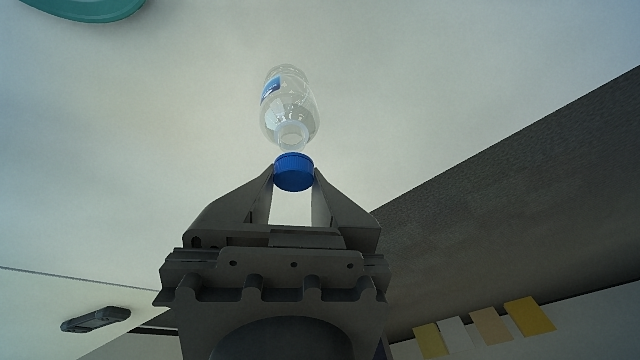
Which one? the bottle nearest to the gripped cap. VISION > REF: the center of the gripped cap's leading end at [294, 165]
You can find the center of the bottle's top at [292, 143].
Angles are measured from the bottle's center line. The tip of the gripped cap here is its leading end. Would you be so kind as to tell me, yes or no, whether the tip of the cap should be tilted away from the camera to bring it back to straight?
Yes

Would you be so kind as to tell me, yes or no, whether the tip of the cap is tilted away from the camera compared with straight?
No

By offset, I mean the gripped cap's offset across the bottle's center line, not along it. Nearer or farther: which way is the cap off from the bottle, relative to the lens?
Nearer

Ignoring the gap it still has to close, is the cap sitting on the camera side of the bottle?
Yes

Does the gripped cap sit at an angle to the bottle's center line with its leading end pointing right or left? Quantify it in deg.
Right, 5.2°
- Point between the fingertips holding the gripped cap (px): [295, 173]
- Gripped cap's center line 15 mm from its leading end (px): [293, 181]
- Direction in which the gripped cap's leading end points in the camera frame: [-0.05, -0.82, 0.58]
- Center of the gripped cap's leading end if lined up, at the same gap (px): [294, 167]
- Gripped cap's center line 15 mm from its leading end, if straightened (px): [295, 179]
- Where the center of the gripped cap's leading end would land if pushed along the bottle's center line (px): [292, 141]
